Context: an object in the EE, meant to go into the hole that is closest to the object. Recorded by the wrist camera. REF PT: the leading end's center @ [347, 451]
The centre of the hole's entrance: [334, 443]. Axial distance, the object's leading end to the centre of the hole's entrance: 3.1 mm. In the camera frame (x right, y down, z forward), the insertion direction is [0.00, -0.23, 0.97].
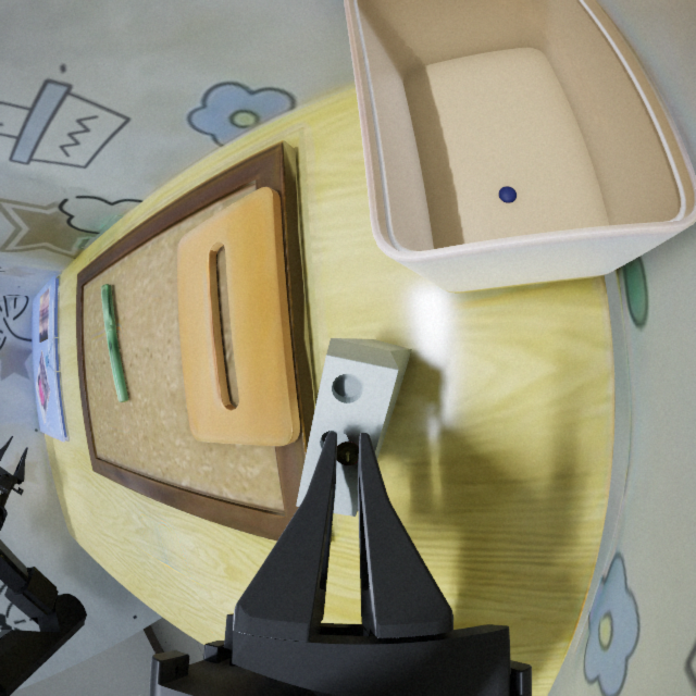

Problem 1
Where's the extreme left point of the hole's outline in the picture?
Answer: [319, 442]

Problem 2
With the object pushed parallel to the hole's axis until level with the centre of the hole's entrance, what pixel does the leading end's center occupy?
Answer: [347, 447]

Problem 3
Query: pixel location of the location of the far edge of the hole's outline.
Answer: [334, 455]

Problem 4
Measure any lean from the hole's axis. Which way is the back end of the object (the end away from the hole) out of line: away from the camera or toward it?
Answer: Toward it

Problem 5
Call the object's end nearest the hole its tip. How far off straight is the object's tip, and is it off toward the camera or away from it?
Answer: 8°, away from the camera

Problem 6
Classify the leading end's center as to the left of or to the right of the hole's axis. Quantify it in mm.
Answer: Right, 5.7 mm

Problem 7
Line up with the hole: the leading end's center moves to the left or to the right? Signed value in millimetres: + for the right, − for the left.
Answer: -5.7

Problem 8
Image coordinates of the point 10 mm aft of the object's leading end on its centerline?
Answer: [347, 461]

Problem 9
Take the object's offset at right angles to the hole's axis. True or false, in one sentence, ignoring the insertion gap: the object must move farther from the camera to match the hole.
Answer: False, it must not move farther from the camera.

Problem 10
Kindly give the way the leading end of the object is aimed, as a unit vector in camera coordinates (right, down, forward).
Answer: [0.00, -0.09, 1.00]
